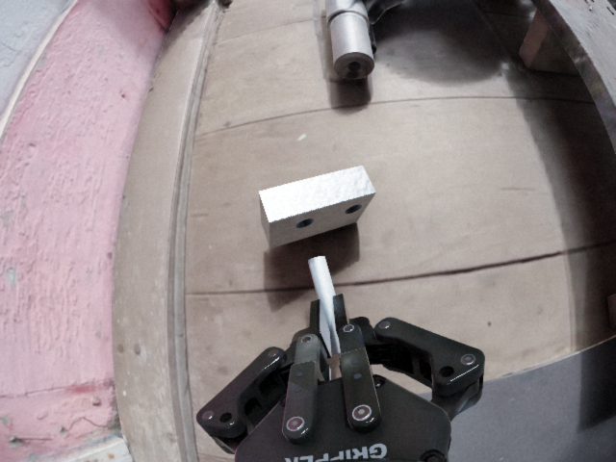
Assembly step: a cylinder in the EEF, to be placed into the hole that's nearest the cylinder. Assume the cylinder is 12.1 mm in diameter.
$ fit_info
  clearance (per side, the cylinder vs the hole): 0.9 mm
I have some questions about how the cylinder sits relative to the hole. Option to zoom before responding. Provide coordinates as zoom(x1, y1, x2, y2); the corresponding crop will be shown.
zoom(250, 200, 400, 350)
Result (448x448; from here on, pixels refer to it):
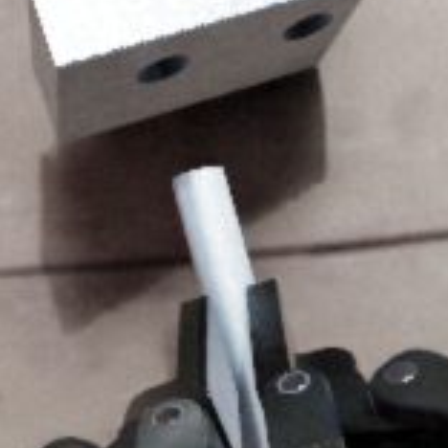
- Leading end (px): (197, 174)
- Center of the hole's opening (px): (163, 69)
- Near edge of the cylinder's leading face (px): (195, 169)
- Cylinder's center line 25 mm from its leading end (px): (225, 278)
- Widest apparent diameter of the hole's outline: 59 px
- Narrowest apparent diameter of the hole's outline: 20 px
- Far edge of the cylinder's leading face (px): (198, 178)
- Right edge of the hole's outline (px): (191, 58)
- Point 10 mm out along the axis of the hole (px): (178, 106)
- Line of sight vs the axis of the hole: 70 degrees
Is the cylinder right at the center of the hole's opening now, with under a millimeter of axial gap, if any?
No
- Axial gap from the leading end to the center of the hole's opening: 26.8 mm
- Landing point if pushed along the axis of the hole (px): (157, 72)
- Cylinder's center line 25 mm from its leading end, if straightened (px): (236, 274)
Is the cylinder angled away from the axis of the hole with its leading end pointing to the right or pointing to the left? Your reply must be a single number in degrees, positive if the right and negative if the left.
+6
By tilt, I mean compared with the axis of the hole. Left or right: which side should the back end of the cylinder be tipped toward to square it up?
Right
